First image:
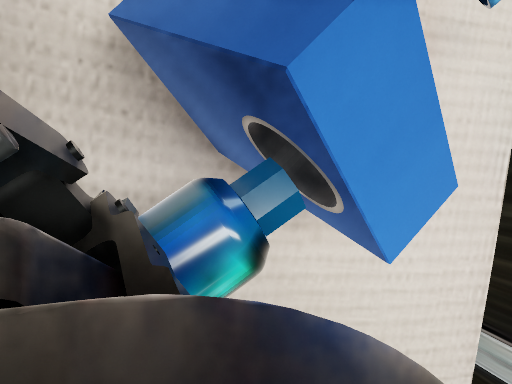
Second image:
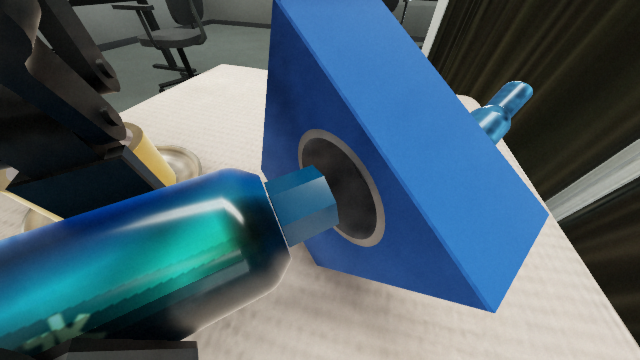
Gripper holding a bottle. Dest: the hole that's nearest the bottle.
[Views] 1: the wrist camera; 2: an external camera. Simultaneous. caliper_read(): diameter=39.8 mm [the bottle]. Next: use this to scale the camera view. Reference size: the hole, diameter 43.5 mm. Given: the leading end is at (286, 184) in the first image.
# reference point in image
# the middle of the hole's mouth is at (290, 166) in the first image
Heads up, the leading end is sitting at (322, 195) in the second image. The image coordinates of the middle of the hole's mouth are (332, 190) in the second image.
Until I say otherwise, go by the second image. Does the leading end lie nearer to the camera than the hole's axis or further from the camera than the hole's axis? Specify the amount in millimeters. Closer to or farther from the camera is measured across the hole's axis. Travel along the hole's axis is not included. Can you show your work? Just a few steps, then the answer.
The second image: leading end at (322, 195), hole at (332, 190)
The first image: leading end at (286, 184), hole at (290, 166)
Let g be the gap along the axis, d the offset away from the second image's camera, and s the offset downward in the second image
s ≈ -0.3 mm
In the second image it looks 3.9 mm out along the axis: 0.89 g + 0.45 d = 3.9
In the first image it looks 3.2 mm across the axis (right is positive): -0.73 d + 0.68 s = 3.2
Solving: g = 6.7 mm, d = -4.7 mm
=> 4.7 mm nearer

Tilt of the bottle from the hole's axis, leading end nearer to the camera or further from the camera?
nearer

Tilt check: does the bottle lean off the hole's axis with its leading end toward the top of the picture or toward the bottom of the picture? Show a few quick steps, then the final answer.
Leading end at (322, 195)
50 mm back along its center line: (165, 262)
If it were straight, that would be at (161, 291)
The difference has a component of 24.7 px toward the top of the picture
At about 3.81 px/mm, that's 24.7 / 3.81 = 6.5 mm
Its rear end leans asin(6.5 / 50) = 7° that way, so its leading end points toward the bottom of the picture
=> down
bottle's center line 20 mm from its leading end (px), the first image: (240, 216)
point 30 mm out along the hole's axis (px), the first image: (234, 225)
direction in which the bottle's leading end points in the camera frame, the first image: [0.81, -0.57, 0.14]
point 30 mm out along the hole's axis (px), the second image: (262, 232)
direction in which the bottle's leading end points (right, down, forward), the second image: [0.89, -0.35, 0.29]
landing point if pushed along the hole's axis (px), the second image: (337, 187)
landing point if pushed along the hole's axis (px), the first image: (298, 170)

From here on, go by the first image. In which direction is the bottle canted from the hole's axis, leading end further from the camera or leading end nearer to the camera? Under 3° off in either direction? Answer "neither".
neither
